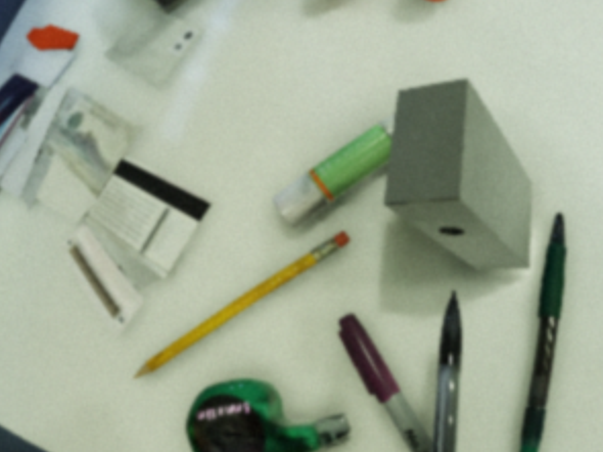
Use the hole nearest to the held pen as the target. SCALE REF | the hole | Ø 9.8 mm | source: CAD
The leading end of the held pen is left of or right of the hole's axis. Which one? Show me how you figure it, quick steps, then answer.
Leading end at [454, 291], hole at [451, 231]
Gap along the axis ≈ 22.5 mm
Pushed straight in, it lands at [458, 233]
Its miss has a component of 6.8 px right
Scale that way ≈ 2.61 px/mm
Offset = 6.8 / 2.61 = 2.6 mm
So: Right

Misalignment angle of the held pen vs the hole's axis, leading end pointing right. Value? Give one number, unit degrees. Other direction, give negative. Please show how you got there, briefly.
Leading end at [454, 291]
50 mm back along its center line: [445, 425]
If it were straight, that would be at [443, 425]
The difference has a component of 2.0 px right
At about 2.79 px/mm, that's 2.0 / 2.79 = 0.7 mm
Its back end leans asin(0.7 / 50) = 1° that way, so its leading end points left
So: -1

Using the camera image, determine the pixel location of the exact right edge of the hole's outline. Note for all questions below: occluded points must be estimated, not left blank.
[464, 232]

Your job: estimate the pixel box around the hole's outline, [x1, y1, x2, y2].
[438, 227, 464, 234]

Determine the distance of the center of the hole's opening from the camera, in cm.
18.4 cm
